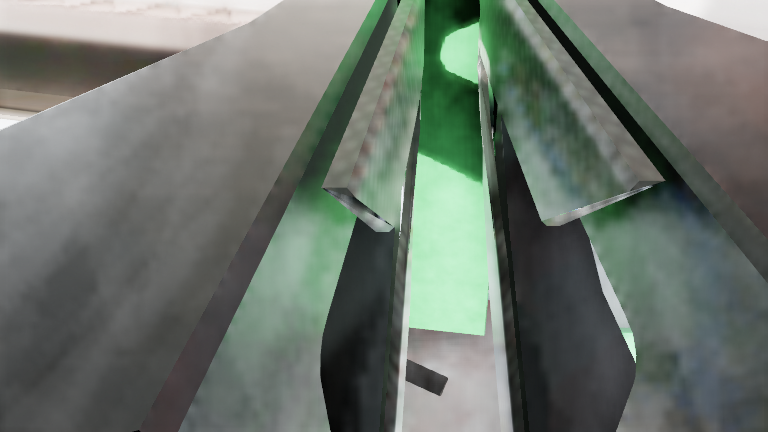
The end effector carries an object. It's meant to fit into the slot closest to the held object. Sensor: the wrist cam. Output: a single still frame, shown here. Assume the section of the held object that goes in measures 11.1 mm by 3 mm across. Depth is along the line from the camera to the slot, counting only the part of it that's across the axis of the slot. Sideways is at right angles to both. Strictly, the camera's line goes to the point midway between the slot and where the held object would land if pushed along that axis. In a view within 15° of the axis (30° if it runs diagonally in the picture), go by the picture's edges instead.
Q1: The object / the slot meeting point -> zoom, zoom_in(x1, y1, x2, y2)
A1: zoom_in(280, 12, 700, 432)
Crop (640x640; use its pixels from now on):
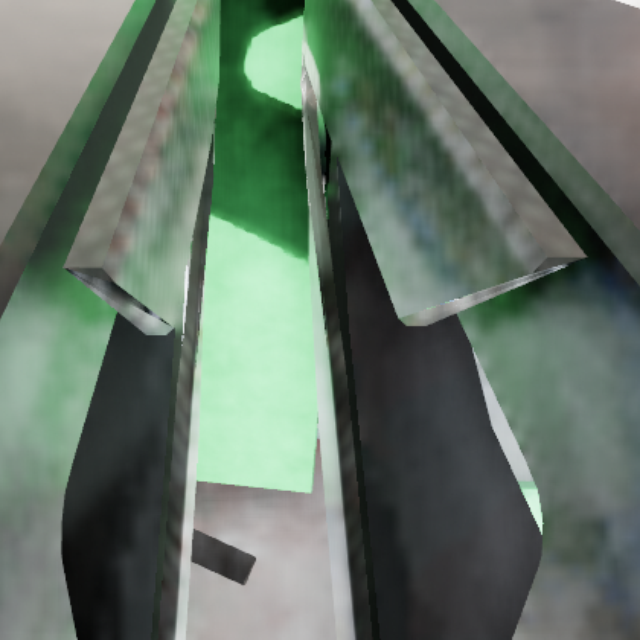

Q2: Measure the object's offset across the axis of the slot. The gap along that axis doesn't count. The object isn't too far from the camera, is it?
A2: Yes, it is.

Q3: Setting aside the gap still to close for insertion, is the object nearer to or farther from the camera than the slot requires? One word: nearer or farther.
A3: farther

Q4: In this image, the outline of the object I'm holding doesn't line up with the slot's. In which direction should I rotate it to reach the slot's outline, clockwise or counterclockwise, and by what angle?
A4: Clockwise, 13°.

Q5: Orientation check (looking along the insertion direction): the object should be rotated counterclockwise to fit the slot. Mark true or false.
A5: False

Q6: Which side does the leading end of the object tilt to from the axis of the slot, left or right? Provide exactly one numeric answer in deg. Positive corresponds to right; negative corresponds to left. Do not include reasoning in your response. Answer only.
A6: +13
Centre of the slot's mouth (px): [196, 546]
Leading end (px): [254, 475]
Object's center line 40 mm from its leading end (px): [264, 118]
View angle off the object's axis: 39 deg
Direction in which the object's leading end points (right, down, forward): [0.04, 0.73, 0.69]
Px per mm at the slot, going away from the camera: 8.5
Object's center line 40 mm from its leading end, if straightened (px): [392, 144]
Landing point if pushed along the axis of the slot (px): [231, 531]
